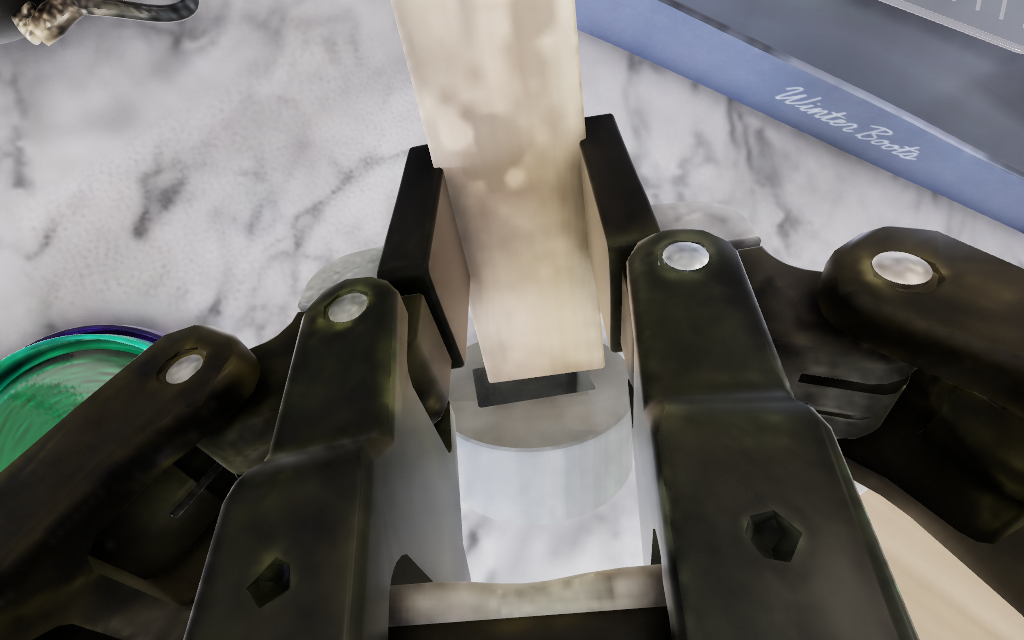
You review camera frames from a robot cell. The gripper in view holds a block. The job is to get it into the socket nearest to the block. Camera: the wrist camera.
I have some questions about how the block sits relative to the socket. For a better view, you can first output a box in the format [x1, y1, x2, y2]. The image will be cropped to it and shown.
[270, 0, 850, 580]
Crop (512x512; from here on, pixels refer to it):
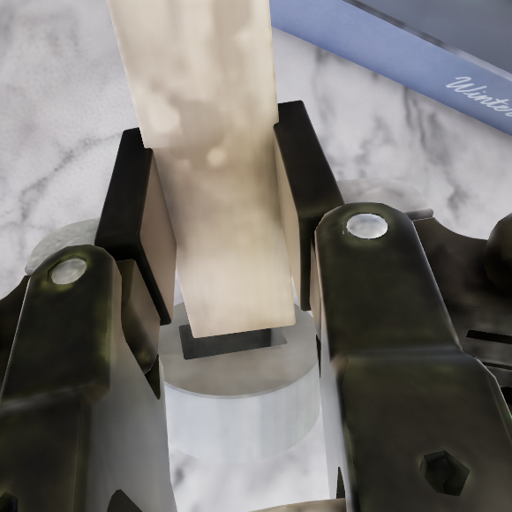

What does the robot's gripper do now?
Swing the block's back end 5° right and 7° away from the camera, pivoting on its leading end. Roll it 10° counterclockwise, as seen from its back end. Shift the block 3 mm left and 2 mm away from the camera. Then push it straight in.
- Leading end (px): (242, 314)
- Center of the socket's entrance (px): (230, 334)
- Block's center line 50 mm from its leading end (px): (208, 114)
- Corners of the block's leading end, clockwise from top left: (194, 303), (287, 290), (296, 325), (193, 339)
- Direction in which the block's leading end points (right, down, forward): [0.17, 0.82, 0.55]
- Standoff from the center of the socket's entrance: 7 mm
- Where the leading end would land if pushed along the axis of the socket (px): (243, 336)
